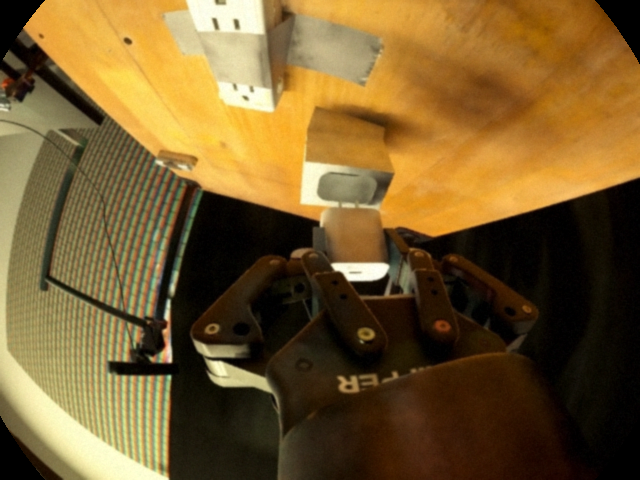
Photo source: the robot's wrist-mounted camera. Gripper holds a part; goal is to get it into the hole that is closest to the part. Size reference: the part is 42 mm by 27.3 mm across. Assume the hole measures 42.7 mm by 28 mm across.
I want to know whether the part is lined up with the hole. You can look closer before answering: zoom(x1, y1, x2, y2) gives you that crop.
zoom(260, 140, 420, 300)
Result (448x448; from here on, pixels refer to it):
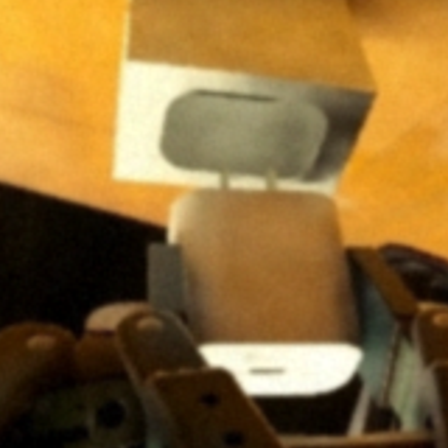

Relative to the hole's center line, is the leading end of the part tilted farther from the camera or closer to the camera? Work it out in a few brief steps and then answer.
Leading end at [246, 172]
50 mm back along its center line: [264, 341]
If it were straight, that would be at [263, 331]
The difference has a component of 10.6 px farther from the camera
At about 2.31 px/mm, that's 10.6 / 2.31 = 4.6 mm
Its rear end leans asin(4.6 / 50) = 5° that way, so its leading end points closer to the camera
Answer: Closer

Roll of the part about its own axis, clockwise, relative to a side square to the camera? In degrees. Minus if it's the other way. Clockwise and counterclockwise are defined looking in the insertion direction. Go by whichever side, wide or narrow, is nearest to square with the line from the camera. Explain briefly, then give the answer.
Across its leading end, its midline runs from [220, 172] to [272, 173]
Square to the camera, that would run from [220, 175] to [273, 170]
So it's rolled about 13° clockwise
Answer: +13

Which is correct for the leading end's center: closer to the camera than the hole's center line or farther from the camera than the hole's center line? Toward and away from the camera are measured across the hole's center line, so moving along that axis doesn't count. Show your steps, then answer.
Leading end at [246, 172], hole at [243, 137]
Gap along the axis ≈ 4.1 mm
Pushed straight in, it lands at [245, 162]
Its miss has a component of 25.1 px farther from the camera
Scale that way ≈ 2.73 px/mm
Offset = 25.1 / 2.73 = 9.2 mm
Answer: Farther

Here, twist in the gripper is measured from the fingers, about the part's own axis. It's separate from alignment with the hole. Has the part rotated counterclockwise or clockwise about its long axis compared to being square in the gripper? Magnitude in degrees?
Clockwise, 1 degree
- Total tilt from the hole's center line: 5 degrees
